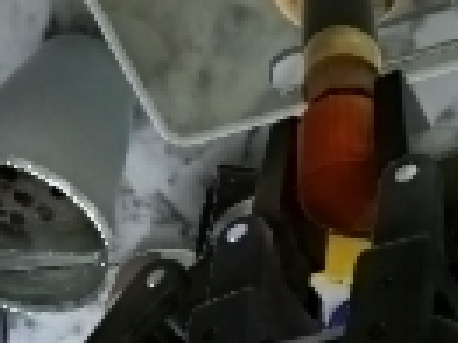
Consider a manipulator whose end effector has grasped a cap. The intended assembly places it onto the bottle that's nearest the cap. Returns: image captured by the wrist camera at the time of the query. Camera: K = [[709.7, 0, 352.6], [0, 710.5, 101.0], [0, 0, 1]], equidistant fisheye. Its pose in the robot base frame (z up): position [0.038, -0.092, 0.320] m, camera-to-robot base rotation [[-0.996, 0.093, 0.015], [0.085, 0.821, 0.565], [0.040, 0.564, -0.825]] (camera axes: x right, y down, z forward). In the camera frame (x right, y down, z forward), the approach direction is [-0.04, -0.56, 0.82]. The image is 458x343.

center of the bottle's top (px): [345, 117]
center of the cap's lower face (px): [346, 131]
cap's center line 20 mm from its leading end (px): [345, 189]
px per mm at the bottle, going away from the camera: 3.4
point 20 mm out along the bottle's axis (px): [348, 171]
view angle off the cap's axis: 39°
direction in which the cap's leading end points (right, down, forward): [0.01, -0.59, 0.81]
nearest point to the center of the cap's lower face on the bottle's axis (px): [345, 121]
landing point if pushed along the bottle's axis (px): [346, 126]
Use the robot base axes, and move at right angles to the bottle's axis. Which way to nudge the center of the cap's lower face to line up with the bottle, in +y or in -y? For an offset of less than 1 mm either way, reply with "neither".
-y
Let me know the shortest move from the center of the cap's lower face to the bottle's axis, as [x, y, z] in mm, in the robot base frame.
[0.0, -2.9, 0.0]
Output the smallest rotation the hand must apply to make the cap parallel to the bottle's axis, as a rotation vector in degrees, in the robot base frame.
[2, -3, 0]
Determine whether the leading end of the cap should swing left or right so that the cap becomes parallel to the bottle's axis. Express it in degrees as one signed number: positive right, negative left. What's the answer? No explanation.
-3
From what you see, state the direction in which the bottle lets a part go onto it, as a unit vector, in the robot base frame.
[0.00, 0.00, -1.00]
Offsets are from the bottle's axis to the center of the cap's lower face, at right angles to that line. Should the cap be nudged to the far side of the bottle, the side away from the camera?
No
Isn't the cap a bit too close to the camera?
No
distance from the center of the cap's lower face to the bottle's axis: 2.9 mm
